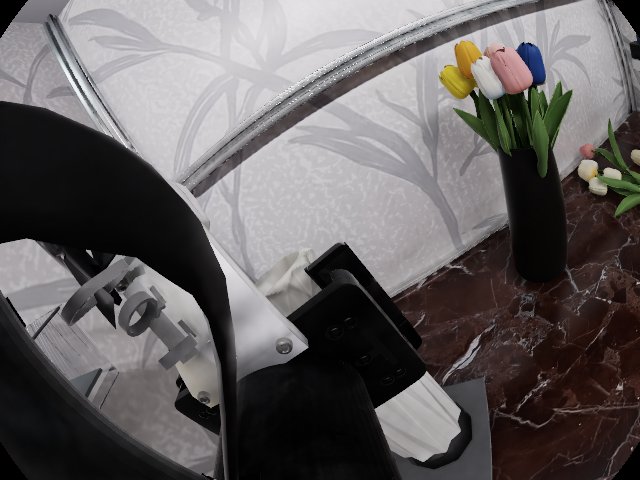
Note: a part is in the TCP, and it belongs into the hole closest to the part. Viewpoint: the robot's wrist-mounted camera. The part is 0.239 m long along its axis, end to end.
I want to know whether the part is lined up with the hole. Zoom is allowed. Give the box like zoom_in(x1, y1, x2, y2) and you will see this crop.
zoom_in(230, 140, 570, 480)
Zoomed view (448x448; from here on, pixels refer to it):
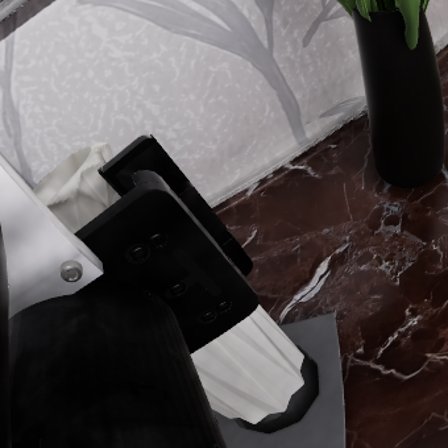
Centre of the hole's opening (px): (270,386)
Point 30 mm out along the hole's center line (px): (262,380)
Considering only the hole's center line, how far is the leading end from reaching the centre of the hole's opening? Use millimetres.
Can't tell exactly from this far: roughly 14 to 48 mm. A closer look would settle it.
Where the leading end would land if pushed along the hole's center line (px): (265,383)
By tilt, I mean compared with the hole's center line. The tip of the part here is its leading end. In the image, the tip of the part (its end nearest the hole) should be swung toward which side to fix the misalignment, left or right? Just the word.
left
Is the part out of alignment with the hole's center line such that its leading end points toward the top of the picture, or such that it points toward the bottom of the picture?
Down
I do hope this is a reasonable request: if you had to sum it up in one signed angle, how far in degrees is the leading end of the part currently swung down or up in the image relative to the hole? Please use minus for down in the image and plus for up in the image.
-12°
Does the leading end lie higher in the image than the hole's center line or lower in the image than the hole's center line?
Higher
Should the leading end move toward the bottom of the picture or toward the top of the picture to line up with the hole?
Down
